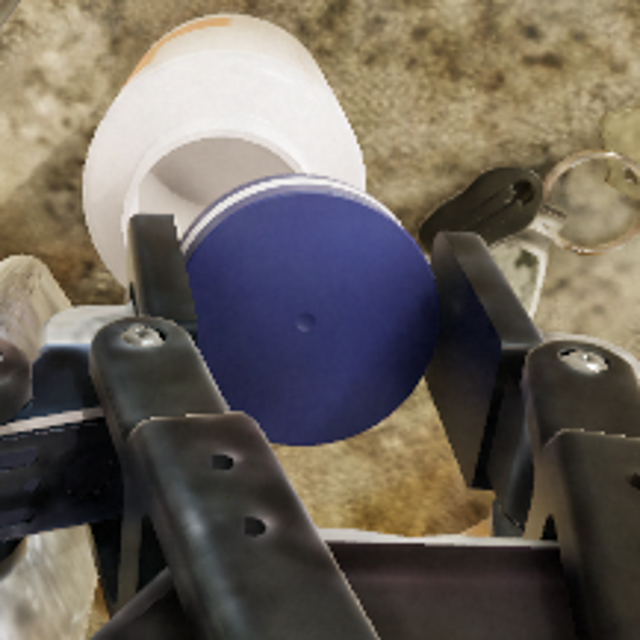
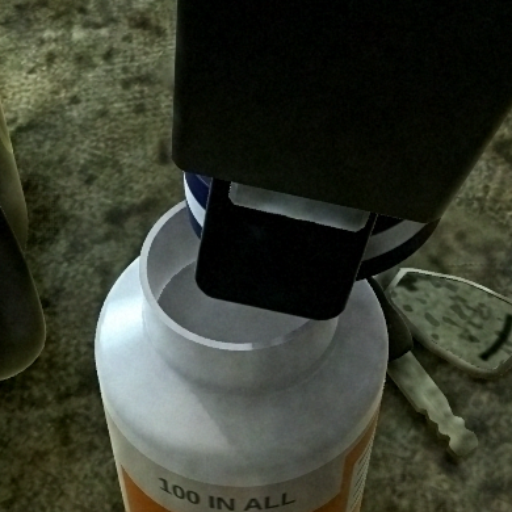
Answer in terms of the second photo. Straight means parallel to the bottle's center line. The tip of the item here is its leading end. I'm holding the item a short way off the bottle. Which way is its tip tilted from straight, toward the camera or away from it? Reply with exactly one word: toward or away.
toward
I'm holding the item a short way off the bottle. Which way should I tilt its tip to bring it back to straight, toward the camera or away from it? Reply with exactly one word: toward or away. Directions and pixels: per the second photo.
away
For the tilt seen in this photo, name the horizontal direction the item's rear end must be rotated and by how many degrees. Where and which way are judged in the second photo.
Right, 4°
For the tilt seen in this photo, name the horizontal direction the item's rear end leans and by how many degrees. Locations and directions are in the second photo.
Left, 4°
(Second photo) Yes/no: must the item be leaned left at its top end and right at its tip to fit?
no
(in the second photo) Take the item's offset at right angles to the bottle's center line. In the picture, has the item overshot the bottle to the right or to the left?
It has overshot to the right.
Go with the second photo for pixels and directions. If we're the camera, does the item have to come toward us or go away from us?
toward us
